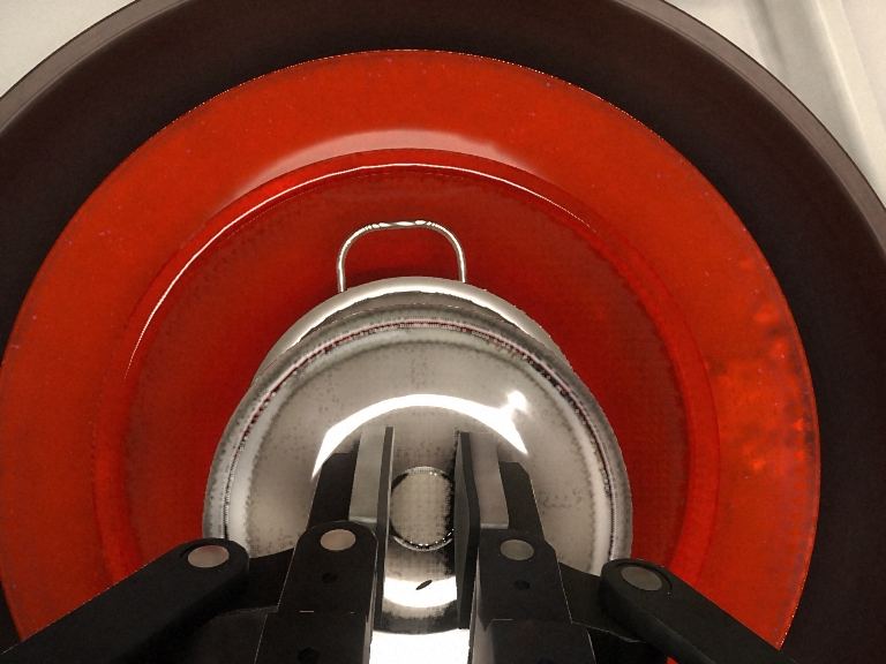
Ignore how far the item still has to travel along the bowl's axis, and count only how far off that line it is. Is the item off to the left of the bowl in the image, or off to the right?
It's off to the right.
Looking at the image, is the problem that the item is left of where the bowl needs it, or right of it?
It's right of it.
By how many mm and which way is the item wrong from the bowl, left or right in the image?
2 mm right
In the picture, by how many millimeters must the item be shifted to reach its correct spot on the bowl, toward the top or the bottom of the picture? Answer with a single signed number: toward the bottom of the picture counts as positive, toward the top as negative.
-12 mm
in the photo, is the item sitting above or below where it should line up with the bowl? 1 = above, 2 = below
2
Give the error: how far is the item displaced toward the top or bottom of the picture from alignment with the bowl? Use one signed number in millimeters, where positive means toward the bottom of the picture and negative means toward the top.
+12 mm
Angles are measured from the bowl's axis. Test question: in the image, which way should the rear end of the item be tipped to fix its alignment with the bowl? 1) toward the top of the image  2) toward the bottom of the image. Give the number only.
2
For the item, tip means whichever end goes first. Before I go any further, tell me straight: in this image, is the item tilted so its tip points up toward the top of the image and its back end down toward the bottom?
No
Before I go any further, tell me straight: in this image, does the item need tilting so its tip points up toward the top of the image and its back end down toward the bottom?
Yes
